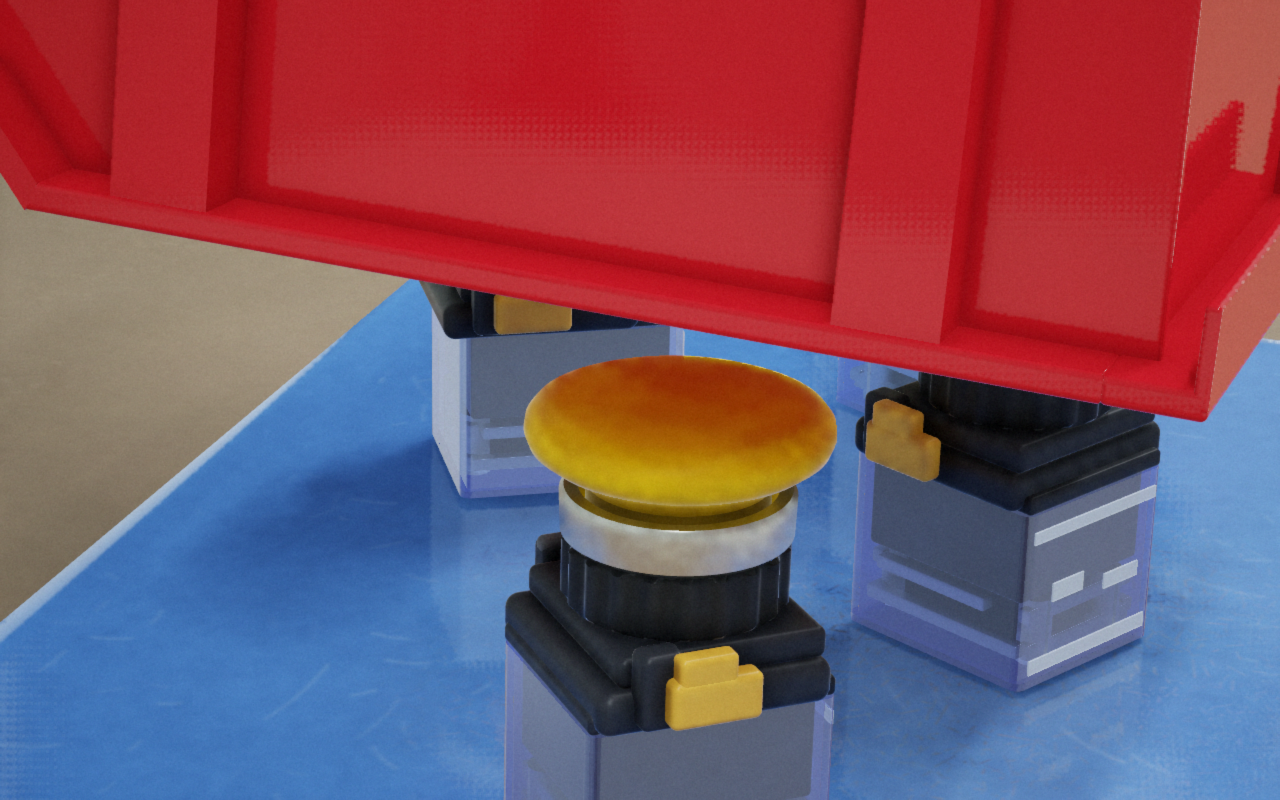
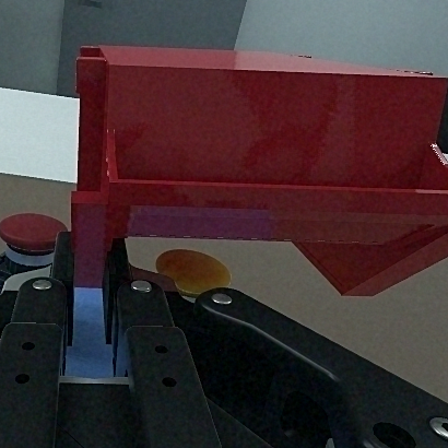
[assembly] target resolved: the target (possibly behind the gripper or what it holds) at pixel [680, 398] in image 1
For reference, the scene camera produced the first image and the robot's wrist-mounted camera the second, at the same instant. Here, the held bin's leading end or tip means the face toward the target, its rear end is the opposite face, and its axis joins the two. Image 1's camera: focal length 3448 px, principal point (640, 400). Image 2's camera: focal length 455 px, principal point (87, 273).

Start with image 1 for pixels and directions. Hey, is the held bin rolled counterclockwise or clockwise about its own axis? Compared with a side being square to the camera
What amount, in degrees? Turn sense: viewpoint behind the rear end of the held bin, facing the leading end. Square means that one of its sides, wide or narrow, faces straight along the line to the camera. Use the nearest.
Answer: Clockwise, 16°
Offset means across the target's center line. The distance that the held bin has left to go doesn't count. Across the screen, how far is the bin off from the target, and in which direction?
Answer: 5 mm to the right
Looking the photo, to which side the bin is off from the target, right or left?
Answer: Right
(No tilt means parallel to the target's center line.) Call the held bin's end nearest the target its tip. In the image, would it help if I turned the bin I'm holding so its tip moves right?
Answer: Yes
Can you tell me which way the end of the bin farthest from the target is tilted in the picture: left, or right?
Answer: Right
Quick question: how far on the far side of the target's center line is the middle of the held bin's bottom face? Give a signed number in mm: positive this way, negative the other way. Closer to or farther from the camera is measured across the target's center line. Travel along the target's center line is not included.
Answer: 8
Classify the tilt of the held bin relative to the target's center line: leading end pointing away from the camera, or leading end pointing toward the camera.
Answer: Toward
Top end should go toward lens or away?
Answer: toward
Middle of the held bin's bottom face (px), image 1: (728, 210)
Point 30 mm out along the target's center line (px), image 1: (687, 173)
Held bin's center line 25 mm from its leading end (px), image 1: (748, 16)
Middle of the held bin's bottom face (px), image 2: (186, 220)
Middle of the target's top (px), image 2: (194, 264)
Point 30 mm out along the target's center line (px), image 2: (209, 211)
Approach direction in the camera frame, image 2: [-0.13, 0.85, 0.51]
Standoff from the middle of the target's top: 23 mm
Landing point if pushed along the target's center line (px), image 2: (176, 259)
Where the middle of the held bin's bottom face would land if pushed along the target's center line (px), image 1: (722, 376)
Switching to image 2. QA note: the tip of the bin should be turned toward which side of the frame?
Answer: Left
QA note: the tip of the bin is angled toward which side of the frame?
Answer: Right
